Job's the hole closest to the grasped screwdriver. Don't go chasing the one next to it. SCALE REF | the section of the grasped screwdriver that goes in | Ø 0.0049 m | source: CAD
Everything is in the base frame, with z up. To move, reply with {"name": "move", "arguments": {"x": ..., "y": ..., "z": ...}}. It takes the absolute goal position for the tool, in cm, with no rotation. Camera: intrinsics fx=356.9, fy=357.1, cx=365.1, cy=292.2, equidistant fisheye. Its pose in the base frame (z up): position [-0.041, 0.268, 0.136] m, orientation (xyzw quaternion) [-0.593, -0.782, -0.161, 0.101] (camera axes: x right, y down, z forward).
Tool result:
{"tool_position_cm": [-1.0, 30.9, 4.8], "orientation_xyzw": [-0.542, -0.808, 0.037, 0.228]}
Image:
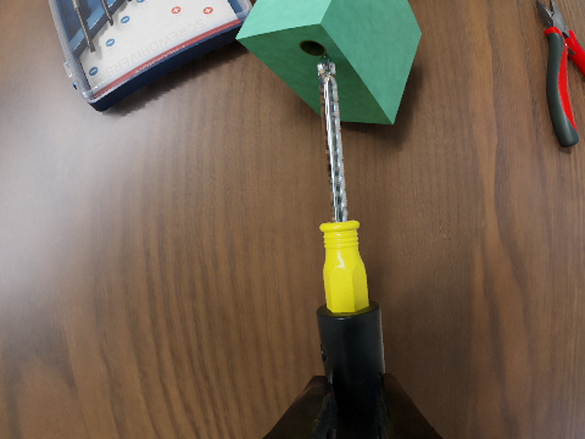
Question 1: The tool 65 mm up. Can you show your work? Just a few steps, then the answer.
Now at [-1.0, 30.9, 4.8]
Move by [0.0, 0.0, 6.5]
x: -1.0 + 0.0 = -1.0
y: 30.9 + 0.0 = 30.9
z: 4.8 + 6.5 = 11.3
Answer: {"name": "move", "arguments": {"x": -1.0, "y": 30.9, "z": 11.3}}

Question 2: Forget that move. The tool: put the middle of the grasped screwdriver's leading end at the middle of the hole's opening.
{"name": "move", "arguments": {"x": -1.1, "y": 30.5, "z": 4.7}}
